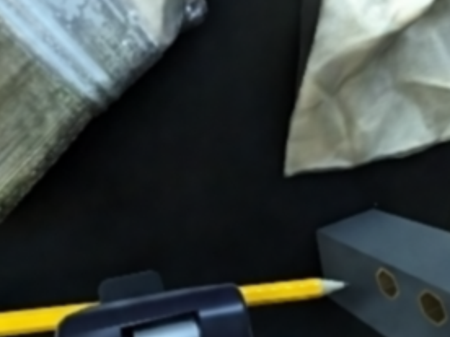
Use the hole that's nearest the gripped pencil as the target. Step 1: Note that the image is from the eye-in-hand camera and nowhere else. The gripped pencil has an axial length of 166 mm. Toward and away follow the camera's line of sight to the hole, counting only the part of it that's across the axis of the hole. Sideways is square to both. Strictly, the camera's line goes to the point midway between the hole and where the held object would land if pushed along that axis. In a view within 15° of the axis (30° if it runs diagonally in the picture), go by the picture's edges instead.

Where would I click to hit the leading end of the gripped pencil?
(349, 284)
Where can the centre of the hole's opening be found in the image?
(387, 283)
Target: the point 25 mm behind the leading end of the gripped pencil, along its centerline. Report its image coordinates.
(293, 290)
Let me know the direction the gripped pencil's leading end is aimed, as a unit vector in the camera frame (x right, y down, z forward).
[0.96, -0.05, 0.27]
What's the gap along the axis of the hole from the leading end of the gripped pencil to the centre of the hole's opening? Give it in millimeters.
17.8 mm
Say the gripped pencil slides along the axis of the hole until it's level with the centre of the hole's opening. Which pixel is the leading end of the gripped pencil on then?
(381, 269)
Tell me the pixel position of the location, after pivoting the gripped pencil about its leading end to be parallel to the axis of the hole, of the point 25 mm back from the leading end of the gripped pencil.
(298, 306)
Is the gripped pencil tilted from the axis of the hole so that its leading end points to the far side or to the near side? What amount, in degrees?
2.2° to the near side
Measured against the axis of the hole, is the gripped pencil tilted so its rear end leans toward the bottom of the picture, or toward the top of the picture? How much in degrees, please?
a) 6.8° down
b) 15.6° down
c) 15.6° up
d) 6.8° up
c
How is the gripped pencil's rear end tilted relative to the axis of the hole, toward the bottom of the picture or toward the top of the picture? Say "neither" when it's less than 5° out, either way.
up
